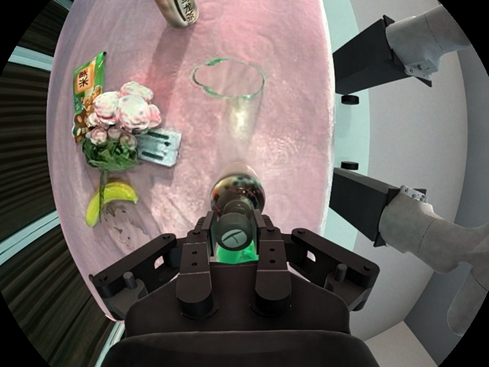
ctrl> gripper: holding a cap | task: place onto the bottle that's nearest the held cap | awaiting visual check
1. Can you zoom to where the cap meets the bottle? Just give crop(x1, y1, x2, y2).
crop(170, 180, 270, 280)
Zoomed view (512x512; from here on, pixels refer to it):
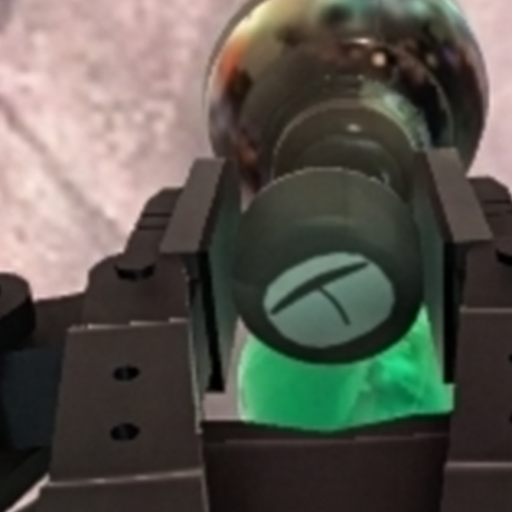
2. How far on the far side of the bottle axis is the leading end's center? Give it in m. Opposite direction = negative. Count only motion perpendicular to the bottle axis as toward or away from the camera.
0.003
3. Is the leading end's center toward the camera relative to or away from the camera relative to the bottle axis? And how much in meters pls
away, 0.003 m
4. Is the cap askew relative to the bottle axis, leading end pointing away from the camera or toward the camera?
toward
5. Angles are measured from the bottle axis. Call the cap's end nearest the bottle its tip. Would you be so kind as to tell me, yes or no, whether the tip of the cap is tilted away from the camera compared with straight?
No
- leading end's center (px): x=328, y=240
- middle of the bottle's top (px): x=345, y=191
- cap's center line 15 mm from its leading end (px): x=330, y=300
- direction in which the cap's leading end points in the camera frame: [-0.06, -0.38, 0.92]
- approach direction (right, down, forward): [-0.06, -0.24, 0.97]
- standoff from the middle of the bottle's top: 0.013 m
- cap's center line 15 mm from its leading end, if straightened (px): x=329, y=287
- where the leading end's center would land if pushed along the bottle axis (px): x=328, y=206
